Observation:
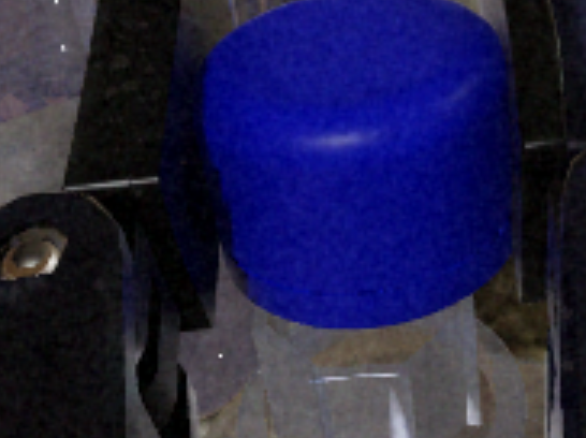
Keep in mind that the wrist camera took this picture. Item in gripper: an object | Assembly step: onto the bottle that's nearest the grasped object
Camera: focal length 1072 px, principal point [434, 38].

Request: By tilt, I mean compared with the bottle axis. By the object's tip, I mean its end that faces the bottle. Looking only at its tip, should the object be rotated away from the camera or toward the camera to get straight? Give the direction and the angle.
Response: Away from the camera, 7°
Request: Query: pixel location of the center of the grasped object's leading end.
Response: [373, 227]
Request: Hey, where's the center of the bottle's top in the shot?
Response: [363, 287]
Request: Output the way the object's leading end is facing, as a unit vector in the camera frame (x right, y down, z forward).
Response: [0.09, 0.88, 0.46]
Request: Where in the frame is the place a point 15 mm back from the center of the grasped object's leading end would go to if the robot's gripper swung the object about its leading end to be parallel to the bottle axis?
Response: [358, 107]
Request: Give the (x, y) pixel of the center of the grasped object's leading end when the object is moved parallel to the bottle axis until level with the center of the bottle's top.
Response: [380, 284]
